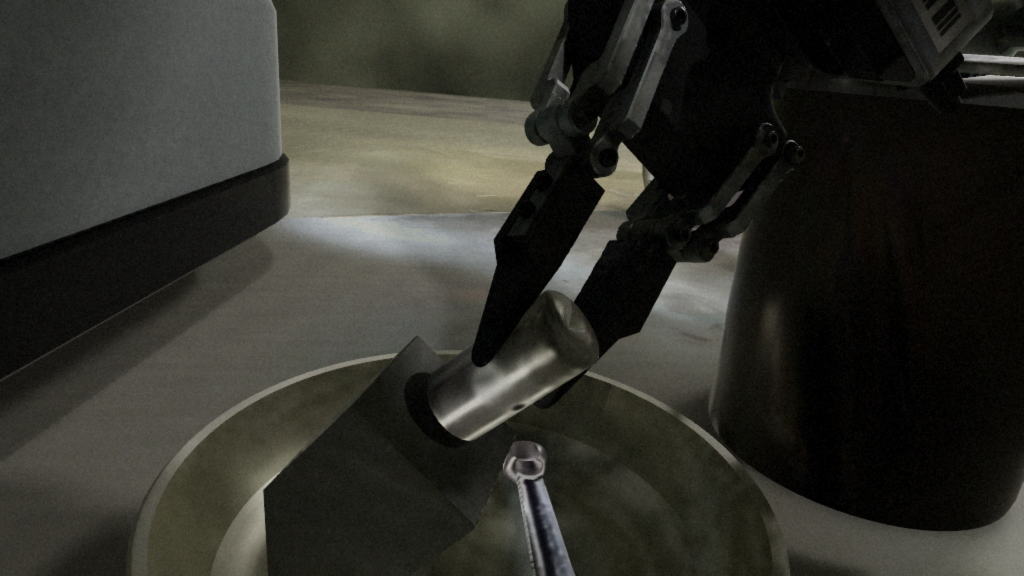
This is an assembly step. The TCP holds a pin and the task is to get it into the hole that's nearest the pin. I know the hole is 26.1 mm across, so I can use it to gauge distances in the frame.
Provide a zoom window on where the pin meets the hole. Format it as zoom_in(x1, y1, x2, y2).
zoom_in(340, 250, 590, 500)
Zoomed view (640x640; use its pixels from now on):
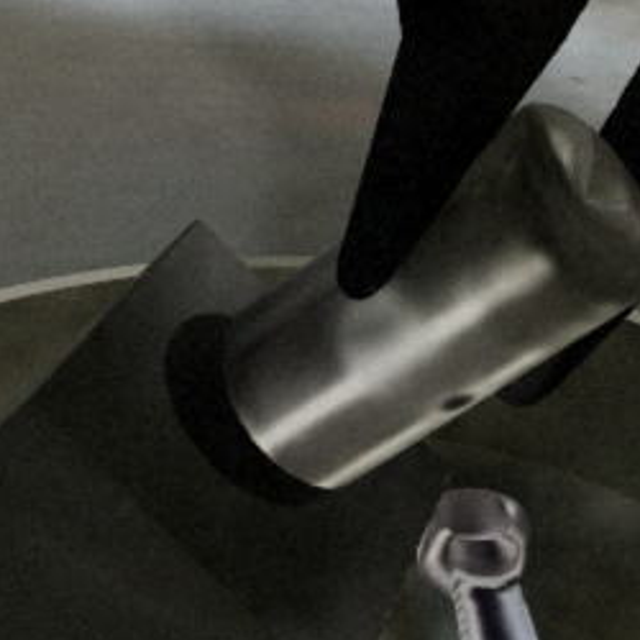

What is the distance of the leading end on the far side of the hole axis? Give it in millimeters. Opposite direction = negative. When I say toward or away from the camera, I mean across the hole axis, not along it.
+2.6

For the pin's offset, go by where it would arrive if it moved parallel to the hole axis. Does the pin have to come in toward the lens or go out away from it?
in

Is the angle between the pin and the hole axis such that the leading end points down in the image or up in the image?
Up

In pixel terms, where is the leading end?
x=292, y=397

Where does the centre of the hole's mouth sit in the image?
x=255, y=406

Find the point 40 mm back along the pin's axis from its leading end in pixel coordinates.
x=550, y=223

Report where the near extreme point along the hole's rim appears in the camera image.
x=200, y=453

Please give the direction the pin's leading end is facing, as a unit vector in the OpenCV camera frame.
[-0.73, 0.54, 0.41]

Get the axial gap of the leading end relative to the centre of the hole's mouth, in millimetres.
2.9 mm

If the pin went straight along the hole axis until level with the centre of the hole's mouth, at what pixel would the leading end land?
x=276, y=411

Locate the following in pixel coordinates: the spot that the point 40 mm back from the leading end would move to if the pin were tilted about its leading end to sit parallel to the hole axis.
x=526, y=197
